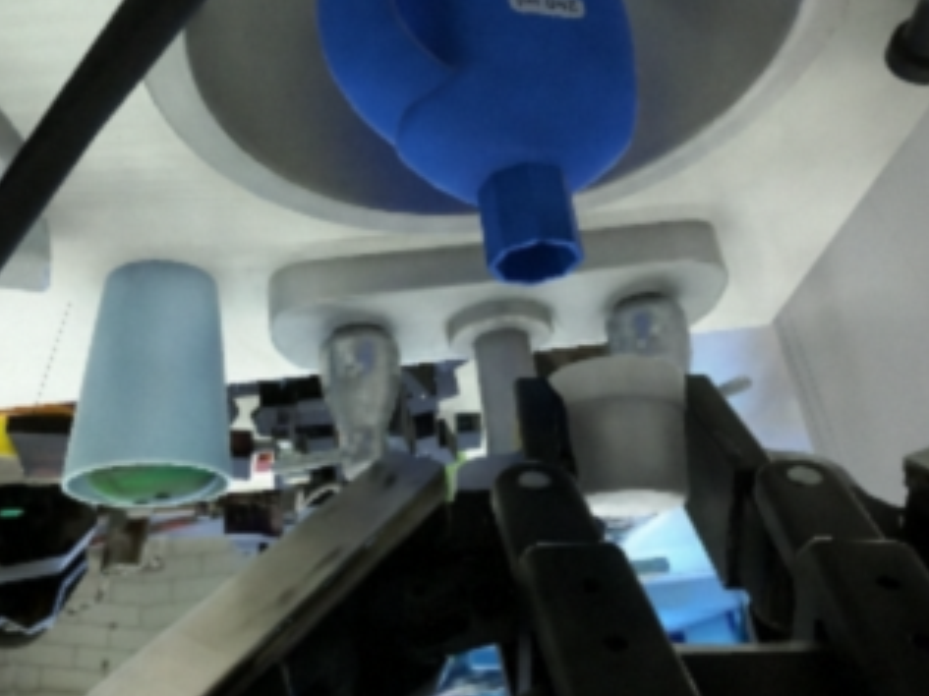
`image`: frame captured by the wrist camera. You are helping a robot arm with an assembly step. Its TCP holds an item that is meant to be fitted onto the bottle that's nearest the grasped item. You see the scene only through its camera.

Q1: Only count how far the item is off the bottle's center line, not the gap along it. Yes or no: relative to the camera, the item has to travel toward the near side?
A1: No
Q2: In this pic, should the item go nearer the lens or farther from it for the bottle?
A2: Farther
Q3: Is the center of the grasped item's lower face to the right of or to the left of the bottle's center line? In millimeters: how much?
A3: right, 10 mm
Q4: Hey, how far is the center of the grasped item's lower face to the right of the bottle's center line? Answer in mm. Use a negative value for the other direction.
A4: 10
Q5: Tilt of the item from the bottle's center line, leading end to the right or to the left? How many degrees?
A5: right, 6.0°
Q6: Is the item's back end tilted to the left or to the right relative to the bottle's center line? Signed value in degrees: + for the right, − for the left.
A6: -6.0
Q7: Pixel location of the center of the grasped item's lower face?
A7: (614, 380)
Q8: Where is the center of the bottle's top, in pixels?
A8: (536, 263)
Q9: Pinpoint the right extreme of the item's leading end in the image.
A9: (684, 375)
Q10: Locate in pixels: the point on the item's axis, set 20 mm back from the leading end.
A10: (624, 487)
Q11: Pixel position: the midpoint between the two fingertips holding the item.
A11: (609, 420)
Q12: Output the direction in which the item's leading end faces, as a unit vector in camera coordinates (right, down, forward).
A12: [0.00, -0.87, 0.49]
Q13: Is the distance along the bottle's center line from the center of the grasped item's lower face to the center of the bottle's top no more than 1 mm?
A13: no
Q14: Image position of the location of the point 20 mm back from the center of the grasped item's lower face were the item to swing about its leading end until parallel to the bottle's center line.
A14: (637, 487)
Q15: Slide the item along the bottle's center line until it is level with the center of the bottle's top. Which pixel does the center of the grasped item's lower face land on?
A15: (585, 246)
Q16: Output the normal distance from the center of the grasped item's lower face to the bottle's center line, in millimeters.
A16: 11 mm
